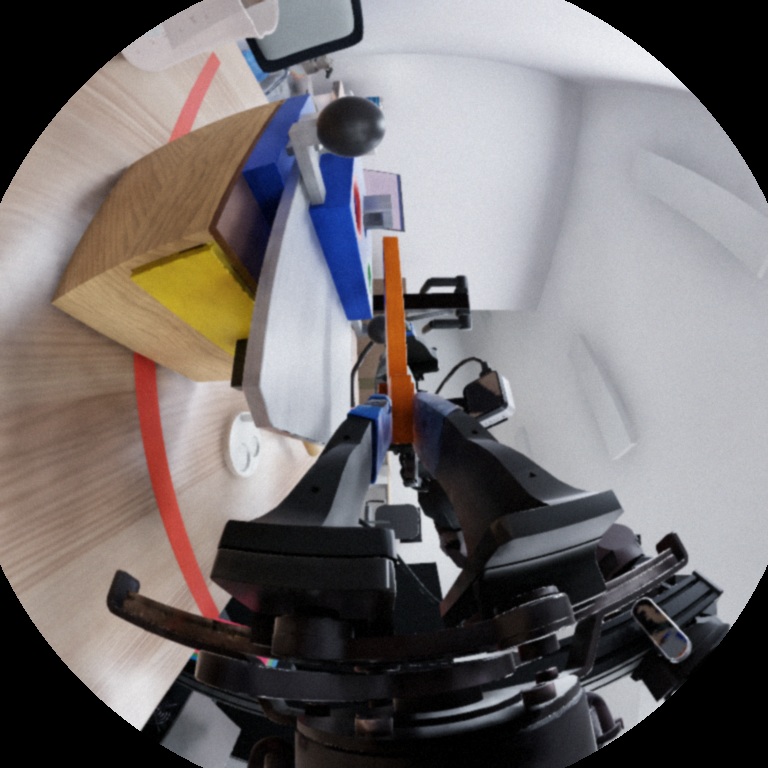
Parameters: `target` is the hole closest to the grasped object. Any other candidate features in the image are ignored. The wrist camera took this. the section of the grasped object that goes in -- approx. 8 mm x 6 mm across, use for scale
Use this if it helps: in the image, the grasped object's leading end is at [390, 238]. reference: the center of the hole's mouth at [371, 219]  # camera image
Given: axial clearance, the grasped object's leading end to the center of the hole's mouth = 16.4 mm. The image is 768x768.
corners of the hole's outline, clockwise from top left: [360, 214], [381, 212], [382, 225], [362, 226]
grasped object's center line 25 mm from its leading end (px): [392, 277]
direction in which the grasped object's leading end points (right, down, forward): [-0.03, -0.99, 0.16]
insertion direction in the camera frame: [-0.03, -0.96, 0.27]
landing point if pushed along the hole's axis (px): [389, 219]
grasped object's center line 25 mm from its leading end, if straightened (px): [392, 274]

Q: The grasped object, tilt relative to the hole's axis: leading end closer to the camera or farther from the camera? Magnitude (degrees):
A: 7° closer

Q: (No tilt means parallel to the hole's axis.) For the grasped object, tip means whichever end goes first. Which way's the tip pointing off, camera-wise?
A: Toward the camera.

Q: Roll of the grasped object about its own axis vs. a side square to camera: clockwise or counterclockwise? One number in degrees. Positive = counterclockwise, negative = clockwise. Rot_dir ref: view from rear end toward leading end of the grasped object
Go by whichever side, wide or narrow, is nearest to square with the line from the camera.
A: -6

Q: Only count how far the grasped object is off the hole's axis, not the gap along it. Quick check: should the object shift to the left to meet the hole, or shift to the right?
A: It should shift to the left.

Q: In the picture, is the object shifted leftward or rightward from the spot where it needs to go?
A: It's shifted rightward.

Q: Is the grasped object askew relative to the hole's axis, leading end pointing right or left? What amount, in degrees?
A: 0°

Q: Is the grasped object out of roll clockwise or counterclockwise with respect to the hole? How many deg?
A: 6° clockwise

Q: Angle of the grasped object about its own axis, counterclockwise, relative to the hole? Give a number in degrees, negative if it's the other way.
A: -6
